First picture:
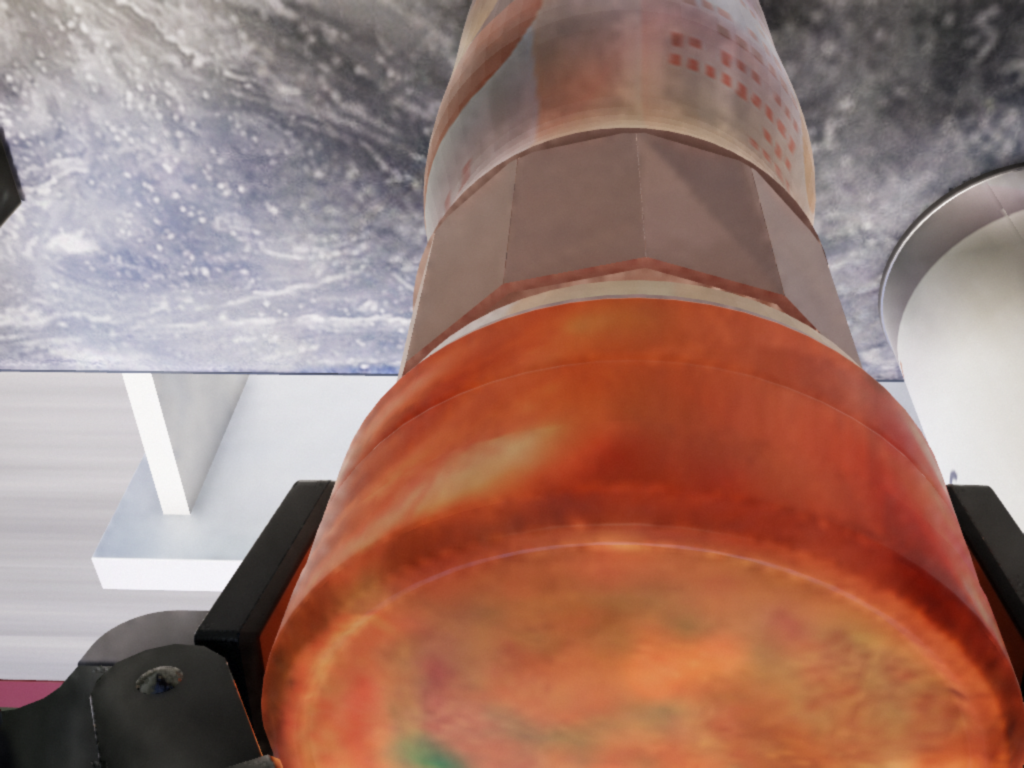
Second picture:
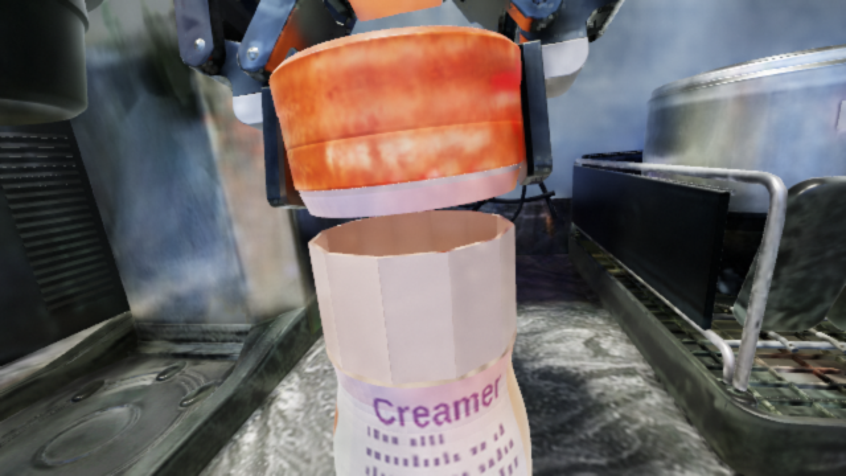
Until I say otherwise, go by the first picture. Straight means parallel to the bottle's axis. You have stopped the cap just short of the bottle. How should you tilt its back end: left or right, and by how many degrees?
Right, 2°

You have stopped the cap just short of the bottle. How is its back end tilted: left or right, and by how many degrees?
Left, 2°

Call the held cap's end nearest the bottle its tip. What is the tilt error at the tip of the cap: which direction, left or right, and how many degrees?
Right, 2°

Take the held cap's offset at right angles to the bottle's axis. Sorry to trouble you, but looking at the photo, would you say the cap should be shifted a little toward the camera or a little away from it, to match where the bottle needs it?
away

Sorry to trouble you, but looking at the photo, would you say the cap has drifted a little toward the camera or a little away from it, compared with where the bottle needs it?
toward

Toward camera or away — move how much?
3 mm away from the camera.

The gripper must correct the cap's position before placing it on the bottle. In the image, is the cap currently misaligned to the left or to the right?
To the right
